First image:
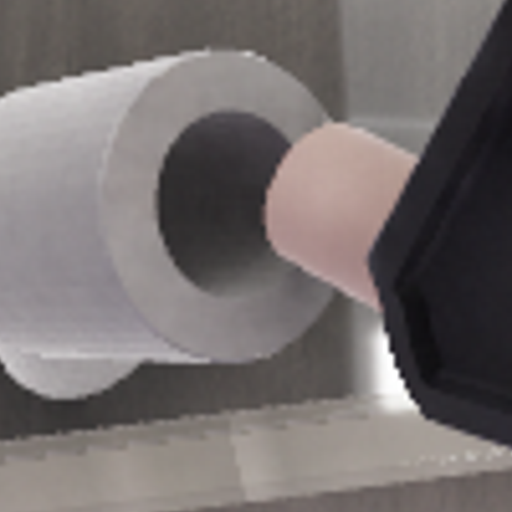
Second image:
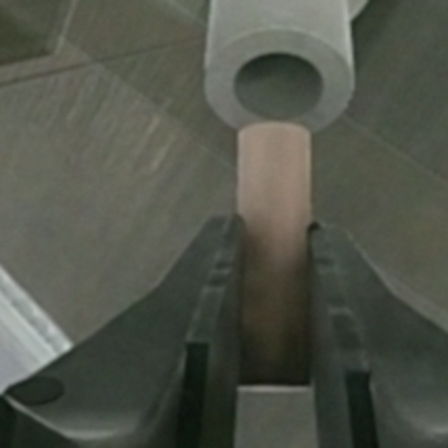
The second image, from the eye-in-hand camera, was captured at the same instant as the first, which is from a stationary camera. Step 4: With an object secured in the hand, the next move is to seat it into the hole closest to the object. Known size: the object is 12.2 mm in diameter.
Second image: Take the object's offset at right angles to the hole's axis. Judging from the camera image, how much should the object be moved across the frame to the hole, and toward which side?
0.7 mm toward the right
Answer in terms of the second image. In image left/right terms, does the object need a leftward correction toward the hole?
No
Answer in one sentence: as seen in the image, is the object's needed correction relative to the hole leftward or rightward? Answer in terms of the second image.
Its needed correction is rightward.
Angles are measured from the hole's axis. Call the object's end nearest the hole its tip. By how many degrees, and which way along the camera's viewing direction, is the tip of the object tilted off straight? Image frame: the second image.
25.3° toward the camera
